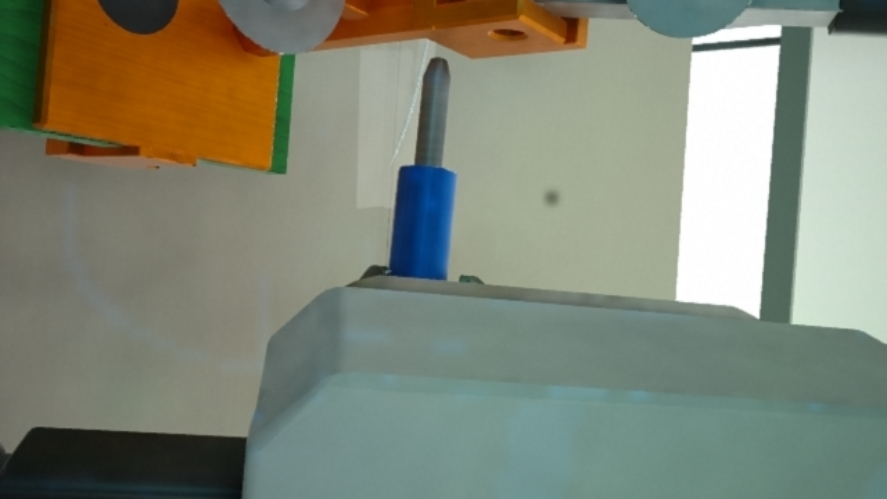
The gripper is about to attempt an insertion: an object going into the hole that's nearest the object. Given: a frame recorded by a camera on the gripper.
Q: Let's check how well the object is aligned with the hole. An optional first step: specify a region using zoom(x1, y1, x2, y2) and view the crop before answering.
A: zoom(320, 0, 560, 240)
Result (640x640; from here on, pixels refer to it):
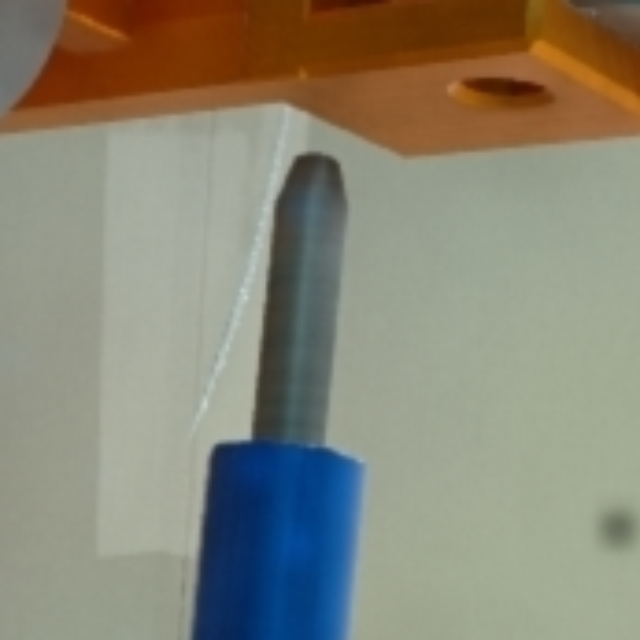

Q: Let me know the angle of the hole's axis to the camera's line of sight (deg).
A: 75.1°

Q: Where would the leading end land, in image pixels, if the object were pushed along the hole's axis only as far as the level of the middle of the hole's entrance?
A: (320, 117)

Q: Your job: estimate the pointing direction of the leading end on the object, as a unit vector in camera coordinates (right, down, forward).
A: [0.10, -0.99, 0.11]

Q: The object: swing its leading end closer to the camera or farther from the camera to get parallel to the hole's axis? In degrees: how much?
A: Closer, 5.9°

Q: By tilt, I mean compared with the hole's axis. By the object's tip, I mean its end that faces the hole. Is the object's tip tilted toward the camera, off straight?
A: No.

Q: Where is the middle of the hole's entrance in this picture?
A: (502, 92)

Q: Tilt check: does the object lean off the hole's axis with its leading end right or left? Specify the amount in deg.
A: Right, 0.4°

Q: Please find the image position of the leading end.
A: (316, 158)

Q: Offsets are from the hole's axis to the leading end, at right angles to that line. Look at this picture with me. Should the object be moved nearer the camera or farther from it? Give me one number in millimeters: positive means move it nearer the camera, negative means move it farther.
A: +12 mm

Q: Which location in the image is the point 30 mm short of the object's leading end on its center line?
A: (279, 527)

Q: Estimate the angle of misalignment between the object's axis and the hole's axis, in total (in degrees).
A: 5.9°
